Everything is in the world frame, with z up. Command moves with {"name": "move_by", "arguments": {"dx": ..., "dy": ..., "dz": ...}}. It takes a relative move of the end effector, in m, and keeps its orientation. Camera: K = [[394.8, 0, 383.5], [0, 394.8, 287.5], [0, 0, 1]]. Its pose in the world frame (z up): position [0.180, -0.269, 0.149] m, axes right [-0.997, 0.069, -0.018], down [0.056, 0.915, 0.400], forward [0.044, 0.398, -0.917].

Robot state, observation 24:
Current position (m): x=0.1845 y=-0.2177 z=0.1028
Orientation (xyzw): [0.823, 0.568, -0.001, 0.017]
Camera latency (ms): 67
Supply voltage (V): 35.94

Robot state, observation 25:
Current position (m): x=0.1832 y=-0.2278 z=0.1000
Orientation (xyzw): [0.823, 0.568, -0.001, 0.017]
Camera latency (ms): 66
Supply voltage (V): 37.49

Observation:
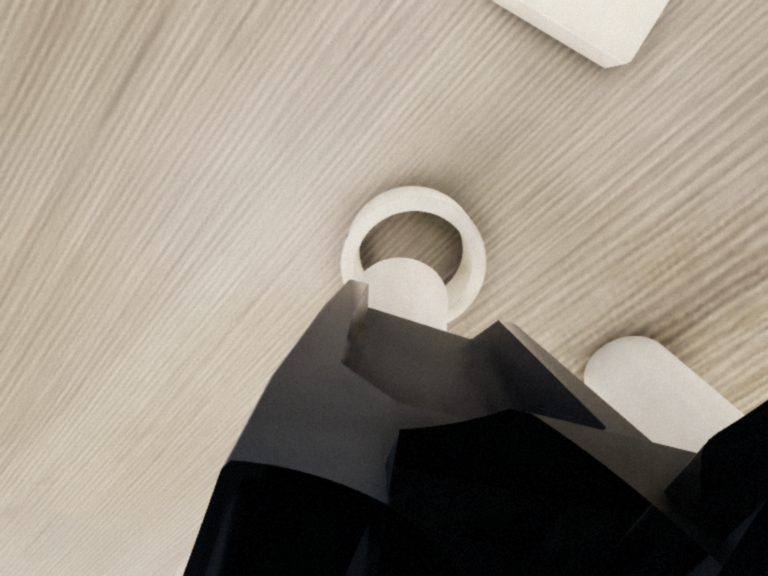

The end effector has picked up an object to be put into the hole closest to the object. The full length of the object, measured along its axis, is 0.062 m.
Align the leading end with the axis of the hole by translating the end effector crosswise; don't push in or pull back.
{"name": "move_by", "arguments": {"dx": -0.0044, "dy": -0.0031, "dz": 0.0000}}
